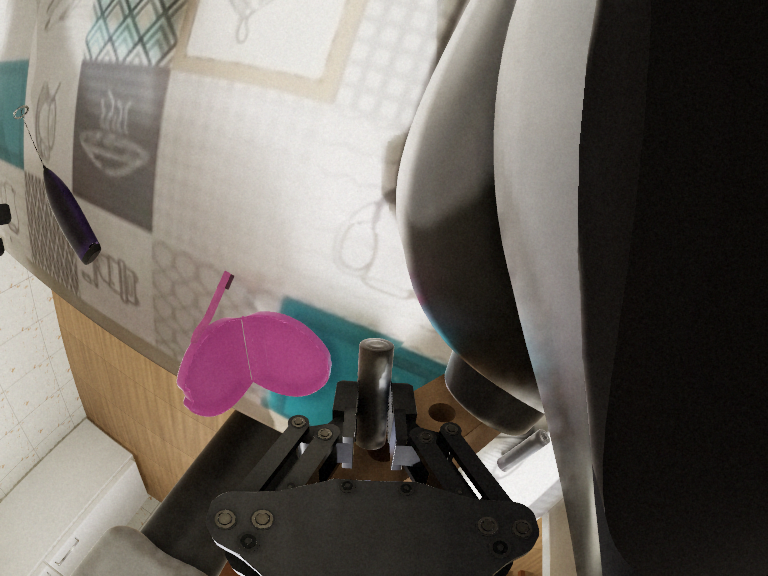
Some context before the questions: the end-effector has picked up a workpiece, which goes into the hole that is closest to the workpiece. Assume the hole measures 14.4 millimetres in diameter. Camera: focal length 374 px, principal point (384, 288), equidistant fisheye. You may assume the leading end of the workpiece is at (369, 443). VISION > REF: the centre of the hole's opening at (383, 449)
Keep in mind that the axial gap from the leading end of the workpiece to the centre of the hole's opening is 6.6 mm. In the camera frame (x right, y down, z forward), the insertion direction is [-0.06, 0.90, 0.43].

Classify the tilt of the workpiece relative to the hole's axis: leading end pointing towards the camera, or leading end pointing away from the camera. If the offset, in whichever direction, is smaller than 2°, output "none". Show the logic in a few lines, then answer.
If it were straight, the workpiece would be seen about 41° from end-on
It's seen about 52° from end-on
Its rear end leans 52 - 41 = 11° away from the camera, so its leading end points towards the camera
So: Towards
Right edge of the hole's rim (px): (399, 450)
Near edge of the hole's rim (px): (382, 461)
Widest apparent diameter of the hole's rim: 32 px
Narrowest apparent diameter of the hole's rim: 24 px
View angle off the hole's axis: 40°
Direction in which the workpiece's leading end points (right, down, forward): [-0.07, 0.97, 0.24]
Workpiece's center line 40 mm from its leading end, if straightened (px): (373, 373)
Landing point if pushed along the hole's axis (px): (369, 452)
